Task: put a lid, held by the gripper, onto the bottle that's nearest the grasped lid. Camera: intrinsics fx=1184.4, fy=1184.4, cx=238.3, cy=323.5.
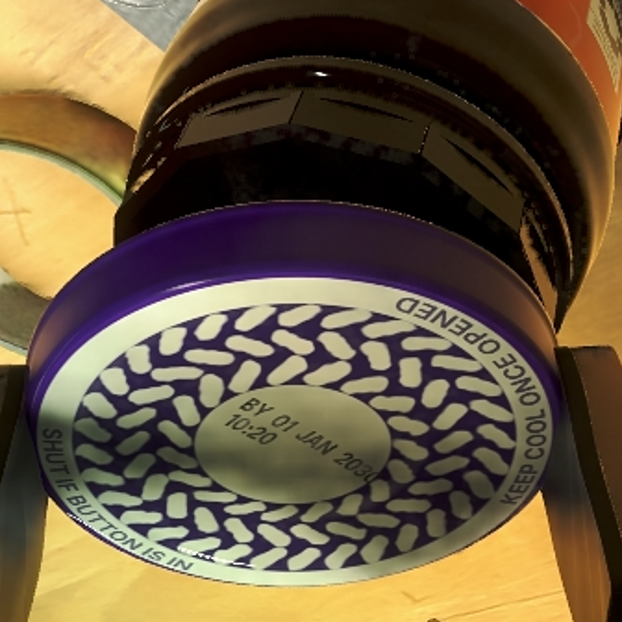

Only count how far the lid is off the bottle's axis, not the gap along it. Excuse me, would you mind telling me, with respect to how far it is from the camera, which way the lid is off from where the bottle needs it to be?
Too far from the camera
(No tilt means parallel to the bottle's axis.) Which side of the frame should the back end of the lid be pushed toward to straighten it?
Left
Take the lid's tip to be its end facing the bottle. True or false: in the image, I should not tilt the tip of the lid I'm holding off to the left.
True
